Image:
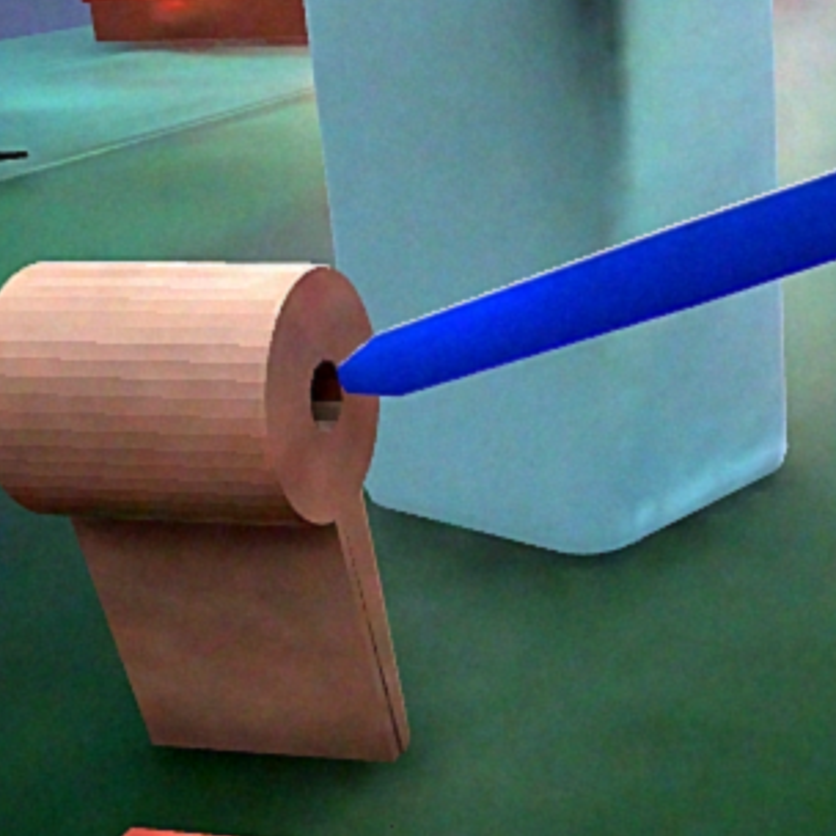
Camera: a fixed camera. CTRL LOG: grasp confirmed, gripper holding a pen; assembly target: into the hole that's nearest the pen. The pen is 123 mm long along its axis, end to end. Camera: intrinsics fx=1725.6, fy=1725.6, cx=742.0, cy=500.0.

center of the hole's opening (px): (326, 395)
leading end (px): (346, 379)
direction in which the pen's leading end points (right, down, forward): [-0.92, 0.27, 0.27]
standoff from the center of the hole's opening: 3.1 mm
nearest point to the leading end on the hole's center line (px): (354, 396)
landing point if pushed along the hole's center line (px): (317, 378)

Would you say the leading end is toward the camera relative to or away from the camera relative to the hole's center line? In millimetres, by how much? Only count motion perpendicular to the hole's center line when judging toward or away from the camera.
toward, 2.1 mm

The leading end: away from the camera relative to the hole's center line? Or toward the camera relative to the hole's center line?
toward

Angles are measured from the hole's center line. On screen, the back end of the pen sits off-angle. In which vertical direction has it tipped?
Up

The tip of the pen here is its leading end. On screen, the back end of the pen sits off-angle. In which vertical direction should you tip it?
Down

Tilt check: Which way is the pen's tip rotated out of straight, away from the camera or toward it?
The tip is rotated 4° away from the camera.

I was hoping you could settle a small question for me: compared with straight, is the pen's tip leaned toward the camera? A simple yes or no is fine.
No
